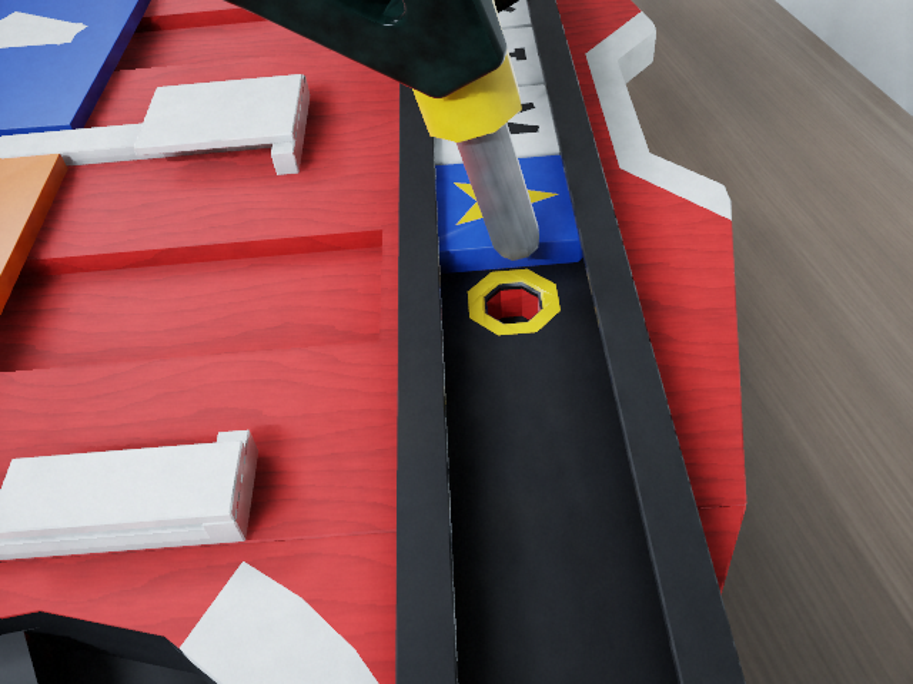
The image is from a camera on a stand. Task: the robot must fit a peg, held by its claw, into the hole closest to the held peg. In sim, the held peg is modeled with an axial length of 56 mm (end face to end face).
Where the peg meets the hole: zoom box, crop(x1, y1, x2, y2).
crop(350, 70, 620, 340)
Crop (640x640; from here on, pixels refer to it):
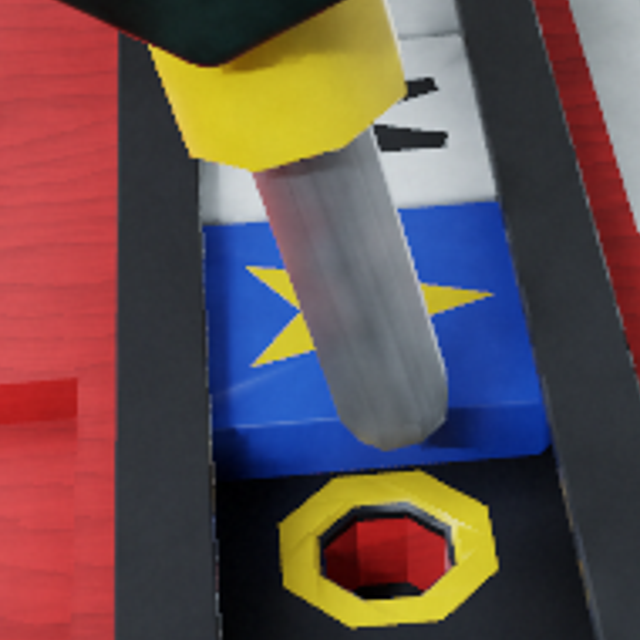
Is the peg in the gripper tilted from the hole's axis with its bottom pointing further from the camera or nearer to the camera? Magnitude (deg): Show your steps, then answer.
If it were straight, the peg would be seen about 49° from end-on
It's seen about 53° from end-on
Its top leans 53 - 49 = 4° further from the camera, so its bottom points nearer to the camera
Answer: Nearer, 4°
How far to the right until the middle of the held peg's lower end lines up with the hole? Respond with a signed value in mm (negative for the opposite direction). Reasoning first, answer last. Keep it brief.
Bottom at (402, 422), hole at (386, 546)
Gap along the axis ≈ 10.0 mm
Pushed straight in, it lands at (404, 510)
Its miss has a component of 18.6 px to the right
Scale that way ≈ 11.7 px/mm
Offset = 18.6 / 11.7 = 1.6 mm
Answer: -1.6
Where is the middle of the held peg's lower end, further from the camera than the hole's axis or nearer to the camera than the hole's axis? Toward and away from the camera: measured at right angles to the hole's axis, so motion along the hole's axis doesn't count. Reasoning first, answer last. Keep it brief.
Bottom at (402, 422), hole at (386, 546)
Gap along the axis ≈ 10.0 mm
Pushed straight in, it lands at (404, 510)
Its miss has a component of 35.6 px further from the camera
Scale that way ≈ 8.19 px/mm
Offset = 35.6 / 8.19 = 4.3 mm
Answer: Further
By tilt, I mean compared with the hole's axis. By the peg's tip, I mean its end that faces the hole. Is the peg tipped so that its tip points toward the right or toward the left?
Its tip points toward the right.
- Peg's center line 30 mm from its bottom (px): (297, 105)
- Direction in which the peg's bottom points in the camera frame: [0.30, 0.69, 0.66]
